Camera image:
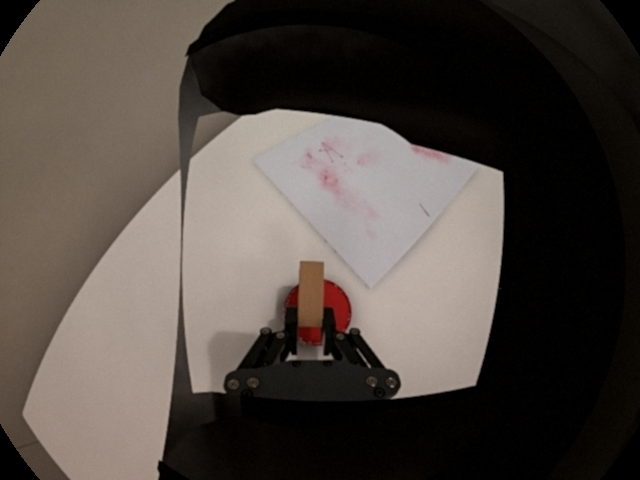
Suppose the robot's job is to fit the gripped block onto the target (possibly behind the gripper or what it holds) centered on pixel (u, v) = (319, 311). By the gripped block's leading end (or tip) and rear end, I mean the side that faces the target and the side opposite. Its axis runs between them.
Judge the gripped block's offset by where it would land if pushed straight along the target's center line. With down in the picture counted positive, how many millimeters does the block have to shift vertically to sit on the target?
8.0 mm

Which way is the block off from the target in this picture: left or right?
left

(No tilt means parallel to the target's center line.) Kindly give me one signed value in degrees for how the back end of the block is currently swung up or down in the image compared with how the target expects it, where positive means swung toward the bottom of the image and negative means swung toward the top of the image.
+4°

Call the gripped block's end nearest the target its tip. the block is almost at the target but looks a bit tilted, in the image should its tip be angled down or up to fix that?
its tip should be angled down.

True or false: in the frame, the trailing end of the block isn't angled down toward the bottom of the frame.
False

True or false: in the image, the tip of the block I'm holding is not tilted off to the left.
True

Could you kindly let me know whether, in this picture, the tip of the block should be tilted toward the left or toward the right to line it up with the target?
The tip should be tilted toward the left.
